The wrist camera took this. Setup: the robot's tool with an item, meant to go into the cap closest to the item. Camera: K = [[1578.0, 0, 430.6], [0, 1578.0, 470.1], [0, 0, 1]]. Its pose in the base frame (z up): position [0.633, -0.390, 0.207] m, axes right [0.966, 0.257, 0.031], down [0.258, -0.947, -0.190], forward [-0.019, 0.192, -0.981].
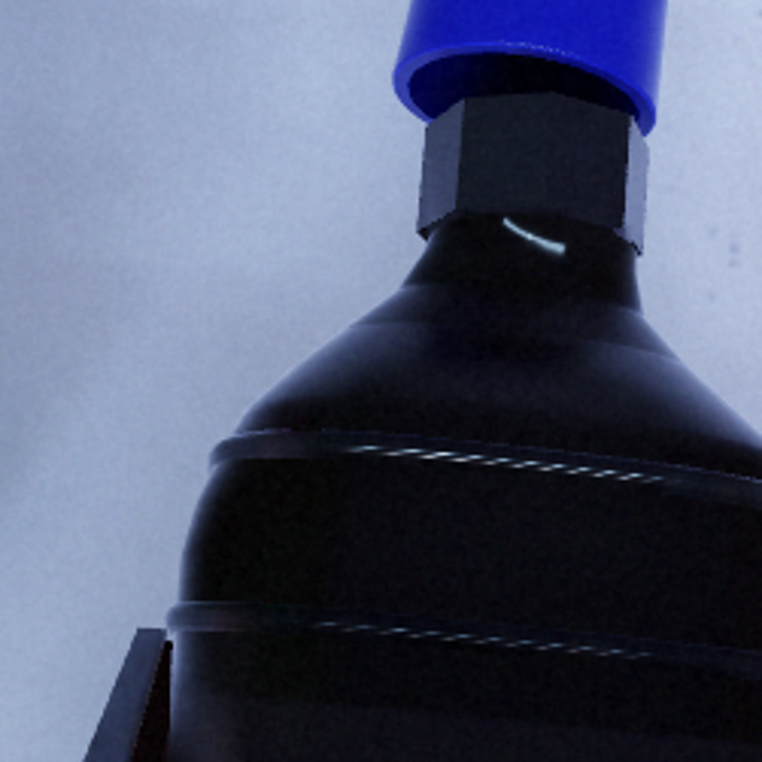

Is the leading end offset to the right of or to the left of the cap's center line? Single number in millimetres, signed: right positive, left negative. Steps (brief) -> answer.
Leading end at (537, 136), cap at (522, 105)
Gap along the axis ≈ 3.8 mm
Pushed straight in, it lands at (542, 107)
Its miss has a component of 20.0 px right
Scale that way ≈ 8.21 px/mm
Offset = 20.0 / 8.21 = 2.4 mm
Answer: 2.4

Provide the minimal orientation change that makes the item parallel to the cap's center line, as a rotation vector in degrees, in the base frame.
[0, 0, -4]

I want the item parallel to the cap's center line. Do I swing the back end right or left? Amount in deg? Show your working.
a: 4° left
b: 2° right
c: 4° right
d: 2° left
Leading end at (537, 136)
50 mm back along its center line: (504, 544)
If it were straight, that would be at (471, 540)
The difference has a component of 33.2 px right
At about 8.63 px/mm, that's 33.2 / 8.63 = 3.8 mm
Its back end leans asin(3.8 / 50) = 4° that way, so its leading end points left
Answer: a

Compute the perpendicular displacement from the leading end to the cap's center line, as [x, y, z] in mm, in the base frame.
[-2.4, -0.2, -0.5]

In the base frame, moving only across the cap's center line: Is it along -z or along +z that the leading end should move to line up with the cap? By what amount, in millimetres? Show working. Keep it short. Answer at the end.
Move right ≈ -2.4 mm, along [1.00, 0.09, 0.02]
Move to the far side ≈ 0.4 mm, along [0.02, 0.03, -1.00]
z: -2.4 × 0.02 + 0.4 × -1.0 = -0.4 mm
Answer: -z, 0.4 mm

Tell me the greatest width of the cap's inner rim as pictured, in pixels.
233 px

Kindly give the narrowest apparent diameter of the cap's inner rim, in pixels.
94 px

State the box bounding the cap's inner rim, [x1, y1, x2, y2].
[407, 52, 639, 152]

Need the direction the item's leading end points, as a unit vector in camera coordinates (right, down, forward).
[0.09, -0.98, 0.17]

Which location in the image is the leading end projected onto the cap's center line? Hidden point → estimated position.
(517, 134)
